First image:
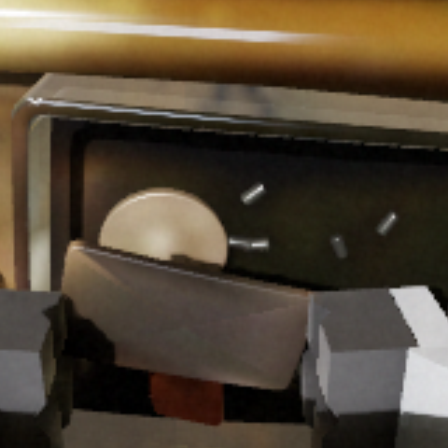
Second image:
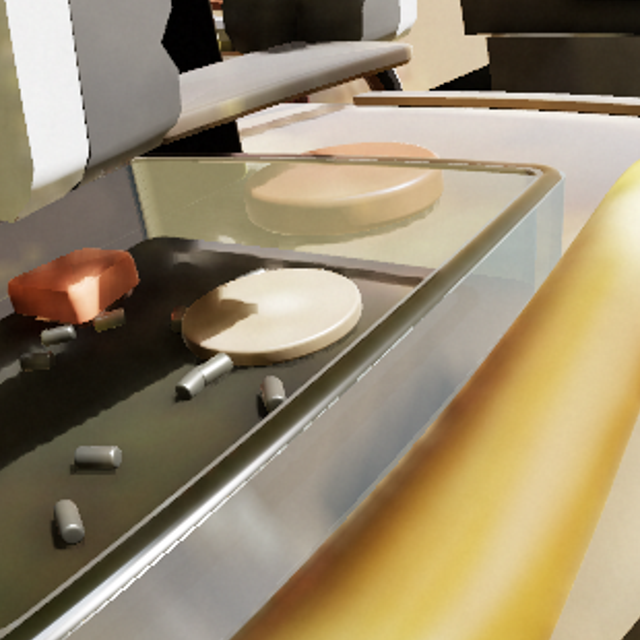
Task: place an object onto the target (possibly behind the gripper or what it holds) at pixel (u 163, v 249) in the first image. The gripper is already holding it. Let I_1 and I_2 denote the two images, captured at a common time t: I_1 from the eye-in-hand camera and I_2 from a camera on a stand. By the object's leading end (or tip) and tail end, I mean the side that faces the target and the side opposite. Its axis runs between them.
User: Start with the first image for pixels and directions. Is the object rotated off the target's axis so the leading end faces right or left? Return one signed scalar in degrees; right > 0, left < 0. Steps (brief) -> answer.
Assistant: Leading end at (185, 316)
10 mm back along its center line: (185, 365)
If it were straight, that would be at (184, 369)
The difference has a component of 0.6 px right
At about 8.97 px/mm, that's 0.6 / 8.97 = 0.1 mm
Its tail end leans asin(0.1 / 10) = 1° that way, so its leading end points left
Answer: -1
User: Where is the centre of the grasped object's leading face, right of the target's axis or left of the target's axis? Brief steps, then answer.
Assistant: Leading end at (185, 316), target at (163, 249)
Gap along the axis ≈ 24.1 mm
Pushed straight on, it lands at (188, 219)
Its miss has a component of 23.3 px right
Scale that way ≈ 6.57 px/mm
Offset = 23.3 / 6.57 = 3.5 mm
Answer: right
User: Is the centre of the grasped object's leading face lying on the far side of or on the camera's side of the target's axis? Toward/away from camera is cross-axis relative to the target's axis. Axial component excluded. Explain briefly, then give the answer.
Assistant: The first image: leading end at (185, 316), target at (163, 249)
The second image: leading end at (247, 93), target at (269, 304)
Let g be the gap along the axis, d the offset away from the first image's camera, and s the offset to the right in the first image
s ≈ 3.5 mm
In the first image it looks 8.0 mm out along the axis: 0.54 g + 0.84 d - 0.02 s = 8.0
In the second image it looks 19.2 mm out along the axis: 0.91 g + 0.28 d - 0.31 s = 19.2
Solving: g = 24.1 mm, d = -5.9 mm
Answer: camera's side
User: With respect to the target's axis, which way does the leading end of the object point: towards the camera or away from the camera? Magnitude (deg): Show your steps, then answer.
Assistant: Leading end at (185, 316)
10 mm back along its center line: (185, 365)
If it were straight, that would be at (184, 369)
The difference has a component of 3.8 px towards the camera
At about 6.58 px/mm, that's 3.8 / 6.58 = 0.6 mm
Its tail end leans asin(0.6 / 10) = 3° that way, so its leading end points away from the camera
Answer: 3° away
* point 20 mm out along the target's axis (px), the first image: (157, 330)
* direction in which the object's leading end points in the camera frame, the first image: [-0.04, -0.28, 0.96]
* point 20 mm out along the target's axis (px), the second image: (232, 127)
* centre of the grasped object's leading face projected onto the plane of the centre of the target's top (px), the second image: (293, 327)
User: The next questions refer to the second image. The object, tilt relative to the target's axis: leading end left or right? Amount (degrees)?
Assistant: 2° left
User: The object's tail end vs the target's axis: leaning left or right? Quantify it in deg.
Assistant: 2° right
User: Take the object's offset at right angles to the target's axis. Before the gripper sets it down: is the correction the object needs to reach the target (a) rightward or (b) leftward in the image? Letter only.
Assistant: b
